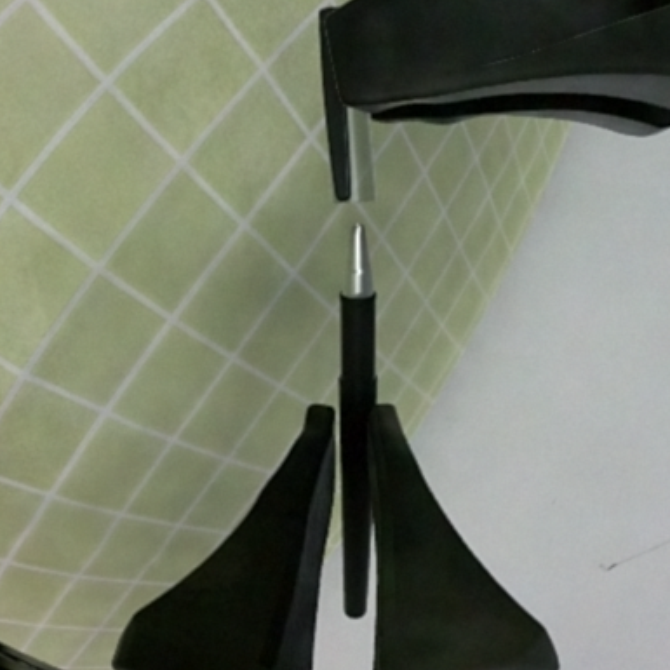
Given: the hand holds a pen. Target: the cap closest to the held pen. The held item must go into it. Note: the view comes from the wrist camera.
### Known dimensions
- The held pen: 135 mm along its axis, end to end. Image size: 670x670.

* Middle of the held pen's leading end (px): (357, 224)
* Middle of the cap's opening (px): (354, 202)
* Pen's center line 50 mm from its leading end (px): (357, 424)
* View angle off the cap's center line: 88 degrees
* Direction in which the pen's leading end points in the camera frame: [-0.02, -0.99, -0.14]
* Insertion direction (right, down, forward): [-0.08, -1.00, 0.02]
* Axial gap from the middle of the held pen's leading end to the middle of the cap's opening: 5 mm
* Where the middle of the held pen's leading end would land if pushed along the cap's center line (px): (355, 202)
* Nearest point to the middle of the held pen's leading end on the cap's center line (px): (356, 224)
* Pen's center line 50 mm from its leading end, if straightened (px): (372, 438)
